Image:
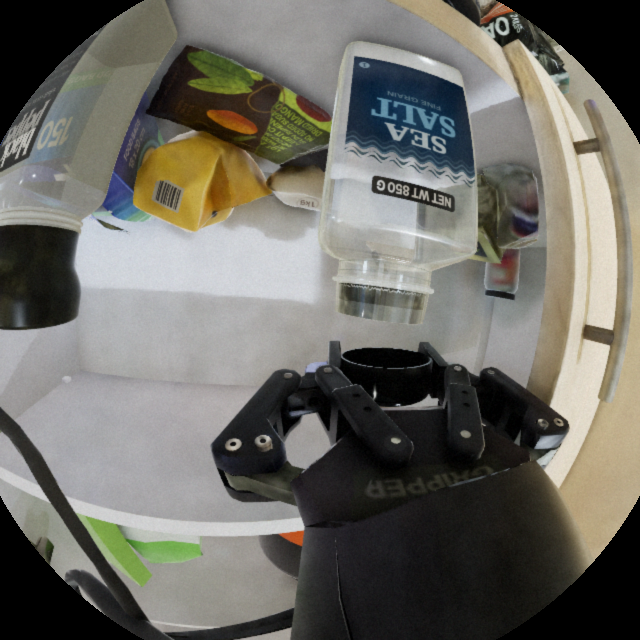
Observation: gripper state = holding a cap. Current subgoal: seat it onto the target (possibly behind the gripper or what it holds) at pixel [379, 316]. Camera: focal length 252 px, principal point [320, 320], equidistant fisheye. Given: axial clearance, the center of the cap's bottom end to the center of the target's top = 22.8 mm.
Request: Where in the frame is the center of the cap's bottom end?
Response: [386, 356]

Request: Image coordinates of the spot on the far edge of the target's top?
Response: [380, 313]

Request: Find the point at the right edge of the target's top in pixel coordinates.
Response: [422, 322]

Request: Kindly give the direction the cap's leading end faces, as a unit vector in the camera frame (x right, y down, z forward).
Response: [0.02, -1.00, -0.08]

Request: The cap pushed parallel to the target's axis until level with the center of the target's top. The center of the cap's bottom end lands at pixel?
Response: [392, 317]

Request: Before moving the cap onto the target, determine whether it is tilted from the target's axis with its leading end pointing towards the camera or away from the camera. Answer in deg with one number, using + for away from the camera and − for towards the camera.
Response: 1

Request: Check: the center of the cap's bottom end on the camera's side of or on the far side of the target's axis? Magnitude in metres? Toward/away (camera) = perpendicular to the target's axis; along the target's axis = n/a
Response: Unclear from this view: probably between 0.011 m to the camera's side and 0.014 m to the far side. I'd look again from closer, or from another side.

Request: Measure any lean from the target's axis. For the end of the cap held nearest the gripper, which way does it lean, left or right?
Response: right

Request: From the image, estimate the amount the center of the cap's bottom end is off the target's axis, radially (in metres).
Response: 0.010
